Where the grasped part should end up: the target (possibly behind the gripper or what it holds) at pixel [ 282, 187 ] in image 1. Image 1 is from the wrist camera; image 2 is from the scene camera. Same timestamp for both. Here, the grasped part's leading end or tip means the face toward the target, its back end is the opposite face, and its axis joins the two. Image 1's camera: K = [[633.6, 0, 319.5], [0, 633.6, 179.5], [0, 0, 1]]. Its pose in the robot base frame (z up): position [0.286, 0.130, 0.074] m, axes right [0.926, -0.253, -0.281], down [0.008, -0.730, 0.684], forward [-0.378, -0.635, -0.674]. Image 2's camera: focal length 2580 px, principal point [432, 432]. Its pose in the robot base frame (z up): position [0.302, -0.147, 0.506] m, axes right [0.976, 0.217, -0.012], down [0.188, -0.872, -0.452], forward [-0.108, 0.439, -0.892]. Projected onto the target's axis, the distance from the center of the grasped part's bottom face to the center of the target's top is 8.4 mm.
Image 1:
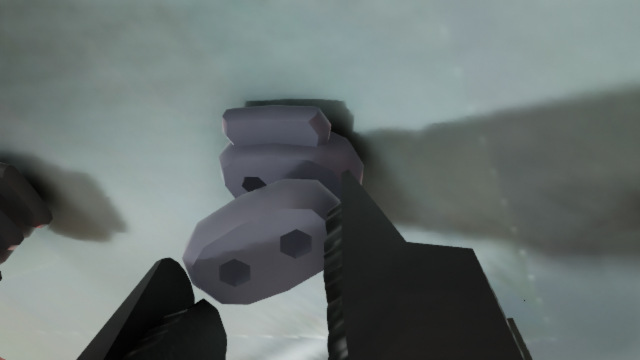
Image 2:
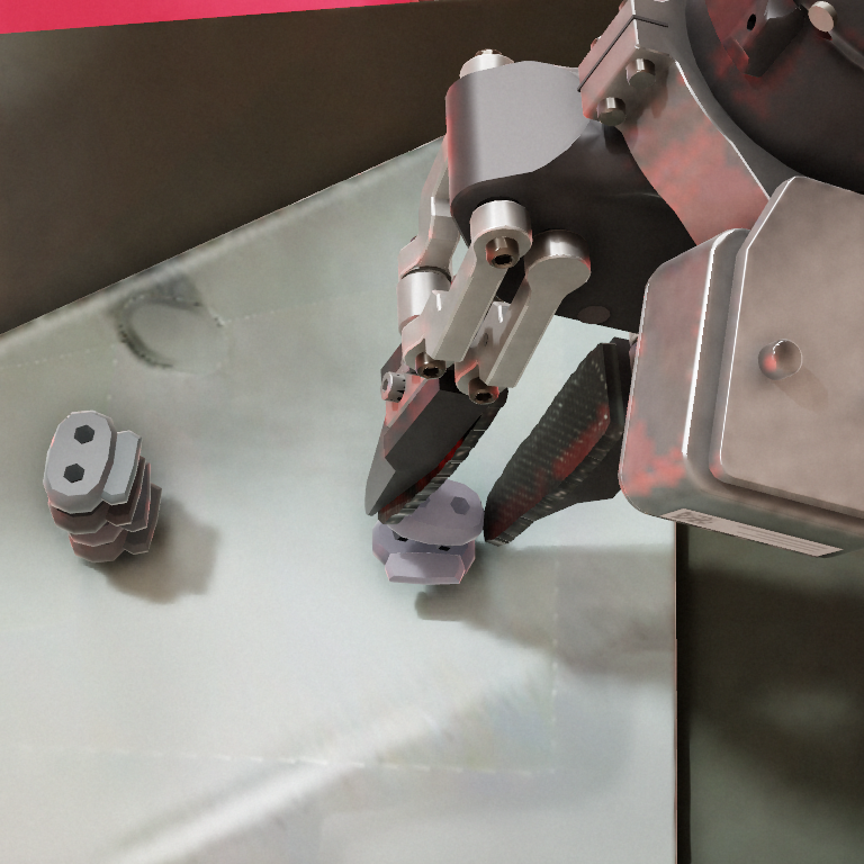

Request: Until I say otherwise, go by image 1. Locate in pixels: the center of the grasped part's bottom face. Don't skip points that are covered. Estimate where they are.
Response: [265, 227]

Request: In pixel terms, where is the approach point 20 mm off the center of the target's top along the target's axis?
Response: [231, 297]

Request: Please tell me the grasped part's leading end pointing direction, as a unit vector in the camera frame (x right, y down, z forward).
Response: [-0.06, -0.50, 0.87]

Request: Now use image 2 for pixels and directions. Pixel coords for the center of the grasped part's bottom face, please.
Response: [426, 518]

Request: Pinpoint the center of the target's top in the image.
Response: [423, 536]

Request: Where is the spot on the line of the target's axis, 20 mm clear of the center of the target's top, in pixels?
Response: [421, 495]

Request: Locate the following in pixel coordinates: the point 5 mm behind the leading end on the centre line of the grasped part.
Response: [436, 507]

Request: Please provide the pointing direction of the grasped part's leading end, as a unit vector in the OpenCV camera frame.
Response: [-0.41, 0.49, 0.77]

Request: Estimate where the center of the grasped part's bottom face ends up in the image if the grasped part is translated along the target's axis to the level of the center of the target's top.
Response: [426, 535]

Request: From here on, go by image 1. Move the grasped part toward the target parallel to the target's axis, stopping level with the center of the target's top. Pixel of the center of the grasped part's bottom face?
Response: [285, 184]

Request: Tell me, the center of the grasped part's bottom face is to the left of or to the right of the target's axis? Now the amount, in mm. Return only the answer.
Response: Right, 0.3 mm

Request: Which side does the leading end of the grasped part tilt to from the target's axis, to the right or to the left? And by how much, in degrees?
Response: Left, 13 degrees

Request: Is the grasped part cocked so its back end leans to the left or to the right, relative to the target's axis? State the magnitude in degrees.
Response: Right, 13 degrees

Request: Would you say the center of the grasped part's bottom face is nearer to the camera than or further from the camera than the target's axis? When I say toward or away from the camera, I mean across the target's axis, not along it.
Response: Nearer

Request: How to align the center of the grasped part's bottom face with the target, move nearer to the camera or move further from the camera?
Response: Further

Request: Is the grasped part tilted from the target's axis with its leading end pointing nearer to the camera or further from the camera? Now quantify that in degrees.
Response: Further, 22 degrees

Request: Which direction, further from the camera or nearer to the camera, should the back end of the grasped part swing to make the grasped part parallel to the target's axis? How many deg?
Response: Further, 22 degrees
